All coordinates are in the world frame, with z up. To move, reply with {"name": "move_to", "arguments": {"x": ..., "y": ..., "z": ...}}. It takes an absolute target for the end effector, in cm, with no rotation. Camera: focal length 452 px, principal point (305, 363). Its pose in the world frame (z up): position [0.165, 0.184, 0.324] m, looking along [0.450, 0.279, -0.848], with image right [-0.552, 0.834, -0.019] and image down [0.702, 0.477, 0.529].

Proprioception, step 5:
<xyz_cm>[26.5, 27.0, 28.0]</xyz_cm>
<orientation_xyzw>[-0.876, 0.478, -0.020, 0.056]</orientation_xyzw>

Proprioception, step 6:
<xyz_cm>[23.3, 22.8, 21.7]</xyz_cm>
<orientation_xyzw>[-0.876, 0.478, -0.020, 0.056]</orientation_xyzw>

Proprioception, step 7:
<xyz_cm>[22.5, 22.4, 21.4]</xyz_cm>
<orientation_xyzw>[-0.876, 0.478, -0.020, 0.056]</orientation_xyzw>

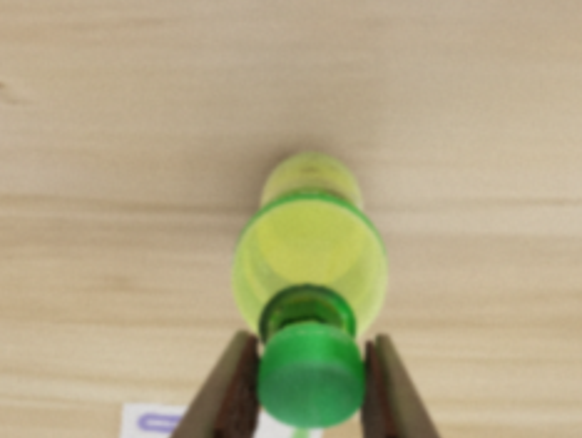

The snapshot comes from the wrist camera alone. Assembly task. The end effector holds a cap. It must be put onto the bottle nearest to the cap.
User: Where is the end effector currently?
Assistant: [22.5, 22.4, 21.4]

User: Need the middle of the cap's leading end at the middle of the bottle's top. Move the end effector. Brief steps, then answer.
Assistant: Now at [22.5, 22.4, 21.4]
Move by [0.1, -0.1, -0.5]
x: 22.5 + 0.1 = 22.6
y: 22.4 - 0.1 = 22.3
z: 21.4 - 0.5 = 20.9
Answer: {"name": "move_to", "arguments": {"x": 22.6, "y": 22.3, "z": 20.9}}

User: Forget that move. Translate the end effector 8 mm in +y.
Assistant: {"name": "move_to", "arguments": {"x": 22.5, "y": 23.2, "z": 21.4}}

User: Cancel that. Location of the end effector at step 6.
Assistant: [23.3, 22.8, 21.7]
